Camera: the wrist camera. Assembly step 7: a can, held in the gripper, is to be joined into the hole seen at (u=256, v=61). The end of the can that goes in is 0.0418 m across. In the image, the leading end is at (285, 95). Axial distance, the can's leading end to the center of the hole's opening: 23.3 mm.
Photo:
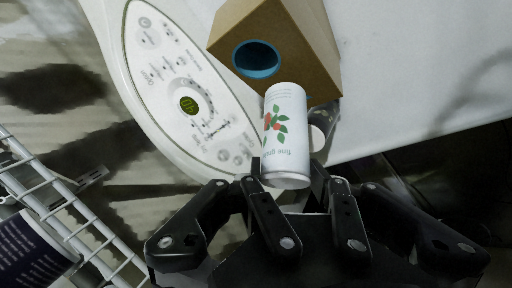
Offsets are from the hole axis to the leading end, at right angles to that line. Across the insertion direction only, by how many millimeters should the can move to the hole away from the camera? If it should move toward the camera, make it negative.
-19.9 mm
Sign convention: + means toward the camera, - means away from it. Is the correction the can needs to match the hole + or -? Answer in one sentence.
The correction is +.
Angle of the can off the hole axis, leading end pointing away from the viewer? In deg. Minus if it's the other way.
0
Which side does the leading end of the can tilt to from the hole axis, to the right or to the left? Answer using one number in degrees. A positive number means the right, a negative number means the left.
0
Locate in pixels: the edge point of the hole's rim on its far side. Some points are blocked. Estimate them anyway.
(256, 77)
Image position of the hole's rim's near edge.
(255, 42)
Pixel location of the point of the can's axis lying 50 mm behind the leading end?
(284, 139)
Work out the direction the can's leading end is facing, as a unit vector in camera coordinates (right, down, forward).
[0.08, -0.91, 0.41]
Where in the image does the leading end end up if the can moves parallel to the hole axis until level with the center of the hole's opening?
(285, 77)
